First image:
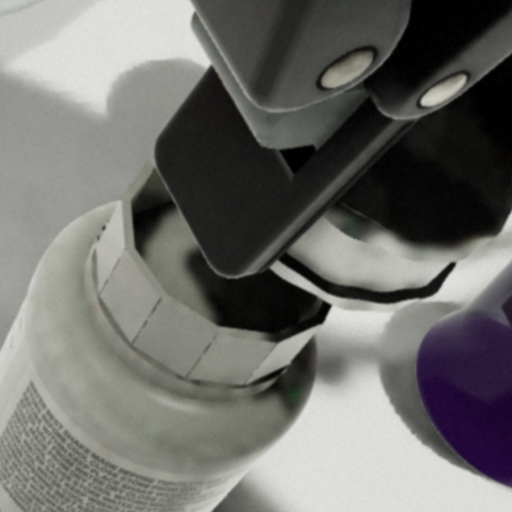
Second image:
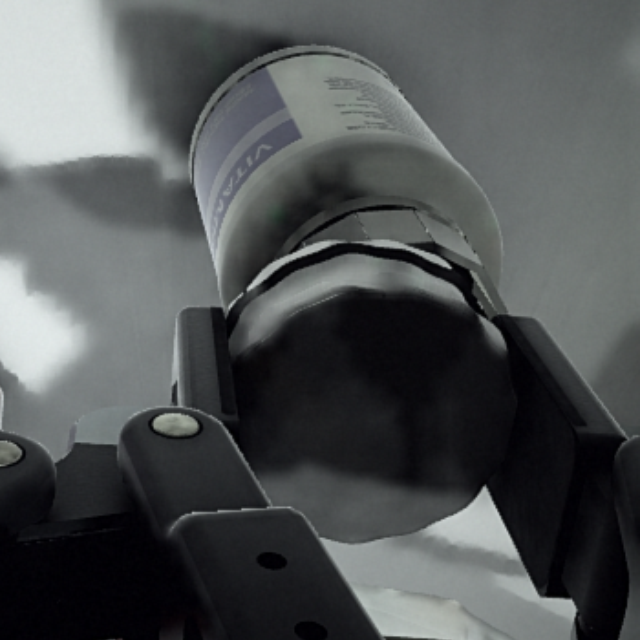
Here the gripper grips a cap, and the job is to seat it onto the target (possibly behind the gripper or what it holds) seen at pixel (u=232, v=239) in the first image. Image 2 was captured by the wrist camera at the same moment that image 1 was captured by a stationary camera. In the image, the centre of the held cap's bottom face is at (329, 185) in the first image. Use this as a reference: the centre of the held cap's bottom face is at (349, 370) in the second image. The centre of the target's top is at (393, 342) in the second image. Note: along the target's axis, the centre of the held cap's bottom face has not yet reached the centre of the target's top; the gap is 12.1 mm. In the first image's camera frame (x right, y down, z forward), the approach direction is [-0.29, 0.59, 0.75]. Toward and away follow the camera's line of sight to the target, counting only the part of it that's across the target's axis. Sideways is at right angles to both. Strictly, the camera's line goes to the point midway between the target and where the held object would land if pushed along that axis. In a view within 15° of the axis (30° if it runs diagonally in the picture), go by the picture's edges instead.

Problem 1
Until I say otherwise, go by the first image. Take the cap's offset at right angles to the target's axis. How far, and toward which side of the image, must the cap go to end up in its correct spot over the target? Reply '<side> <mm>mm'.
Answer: left 7mm
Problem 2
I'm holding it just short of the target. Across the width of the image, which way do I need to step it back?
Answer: To the left.
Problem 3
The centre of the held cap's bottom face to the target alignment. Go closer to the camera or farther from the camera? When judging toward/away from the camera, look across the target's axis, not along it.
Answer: Closer
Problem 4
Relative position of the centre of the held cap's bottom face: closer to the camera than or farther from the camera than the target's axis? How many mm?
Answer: Farther, 7 mm
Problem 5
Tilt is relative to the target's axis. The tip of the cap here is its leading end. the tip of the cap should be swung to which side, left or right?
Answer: right
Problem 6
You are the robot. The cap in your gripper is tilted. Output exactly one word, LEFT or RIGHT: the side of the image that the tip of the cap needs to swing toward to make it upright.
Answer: RIGHT
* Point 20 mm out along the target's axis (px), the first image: (292, 150)
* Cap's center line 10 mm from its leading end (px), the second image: (361, 404)
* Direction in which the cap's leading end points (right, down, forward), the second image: [0.06, -0.43, 0.90]
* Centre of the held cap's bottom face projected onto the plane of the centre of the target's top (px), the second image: (331, 329)
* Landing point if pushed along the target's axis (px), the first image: (292, 236)
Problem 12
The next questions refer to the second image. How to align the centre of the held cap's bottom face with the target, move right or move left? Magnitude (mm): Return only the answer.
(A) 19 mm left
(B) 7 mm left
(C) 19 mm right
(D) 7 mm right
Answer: D
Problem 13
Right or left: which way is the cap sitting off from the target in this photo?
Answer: left
